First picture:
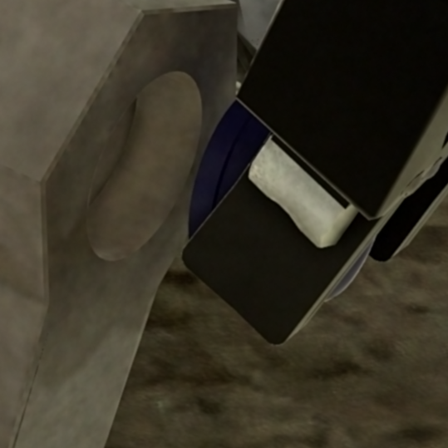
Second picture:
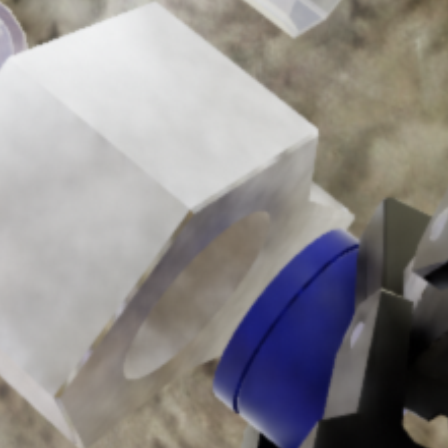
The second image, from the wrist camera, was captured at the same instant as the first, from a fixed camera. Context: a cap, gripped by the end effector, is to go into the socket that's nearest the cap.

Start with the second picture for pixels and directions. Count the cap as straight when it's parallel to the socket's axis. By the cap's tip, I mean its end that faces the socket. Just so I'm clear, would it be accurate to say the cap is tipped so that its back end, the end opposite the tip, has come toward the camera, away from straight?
Yes
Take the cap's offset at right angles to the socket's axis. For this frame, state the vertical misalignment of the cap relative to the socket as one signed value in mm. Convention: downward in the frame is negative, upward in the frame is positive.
+6 mm
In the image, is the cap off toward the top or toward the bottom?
Top
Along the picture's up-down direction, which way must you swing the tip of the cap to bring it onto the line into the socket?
Upward
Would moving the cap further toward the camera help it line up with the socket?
No
